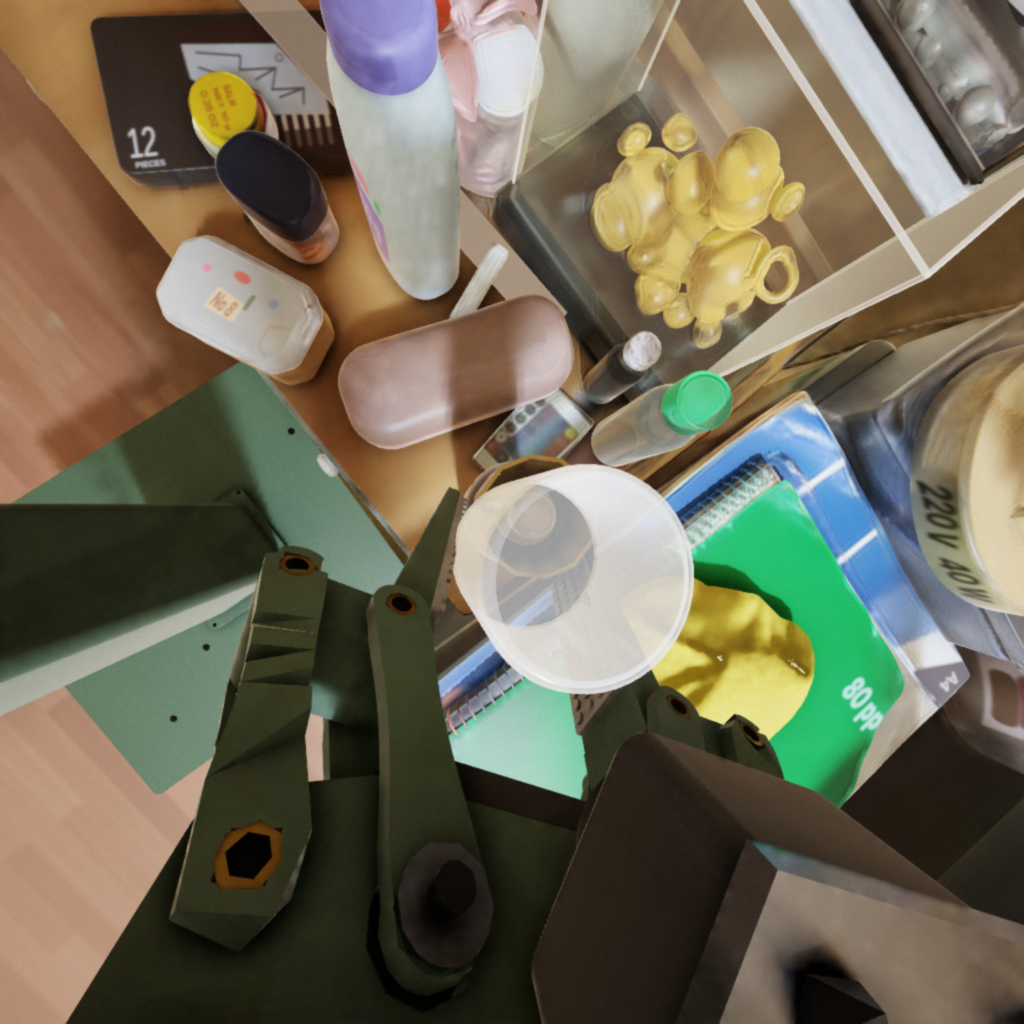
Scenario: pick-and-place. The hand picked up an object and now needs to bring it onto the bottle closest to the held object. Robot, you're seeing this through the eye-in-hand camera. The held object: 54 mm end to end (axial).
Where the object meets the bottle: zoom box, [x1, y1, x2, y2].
[430, 370, 740, 680]
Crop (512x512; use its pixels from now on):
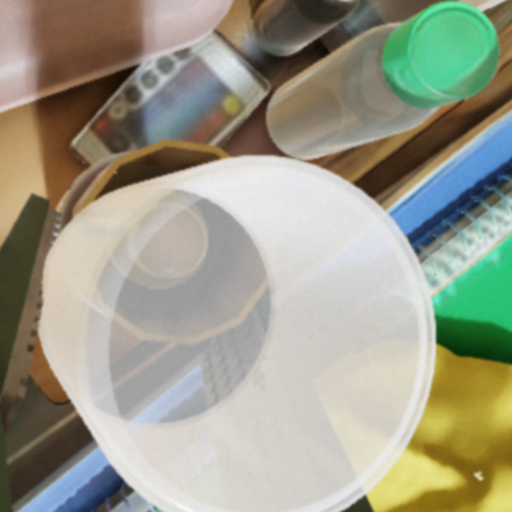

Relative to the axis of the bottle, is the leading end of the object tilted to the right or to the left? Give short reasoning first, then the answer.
Leading end at (160, 305)
50 mm back along its center line: (260, 343)
If it were straight, that would be at (226, 353)
The difference has a component of 34.0 px to the right
At about 7.96 px/mm, that's 34.0 / 7.96 = 4.3 mm
Its back end leans asin(4.3 / 50) = 5° that way, so its leading end points to the left
Final answer: left

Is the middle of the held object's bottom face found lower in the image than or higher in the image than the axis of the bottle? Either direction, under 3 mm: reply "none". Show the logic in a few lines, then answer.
Leading end at (160, 305), bottle at (179, 242)
Gap along the axis ≈ 4.5 mm
Pushed straight on, it lands at (156, 302)
Its miss has a component of 60.0 px toward the bottom of the picture
Scale that way ≈ 5.05 px/mm
Offset = 60.0 / 5.05 = 11.9 mm
Final answer: lower

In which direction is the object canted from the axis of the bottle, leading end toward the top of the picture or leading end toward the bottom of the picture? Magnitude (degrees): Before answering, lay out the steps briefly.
Leading end at (160, 305)
50 mm back along its center line: (260, 343)
If it were straight, that would be at (226, 353)
The difference has a component of 9.2 px toward the top of the picture
At about 8.15 px/mm, that's 9.2 / 8.15 = 1.1 mm
Its back end leans asin(1.1 / 50) = 1° that way, so its leading end points toward the bottom of the picture
Final answer: down, 1°

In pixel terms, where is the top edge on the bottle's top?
(179, 139)

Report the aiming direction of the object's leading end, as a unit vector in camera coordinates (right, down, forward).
[-0.21, 0.00, 0.98]

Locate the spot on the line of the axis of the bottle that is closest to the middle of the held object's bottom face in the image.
(183, 243)
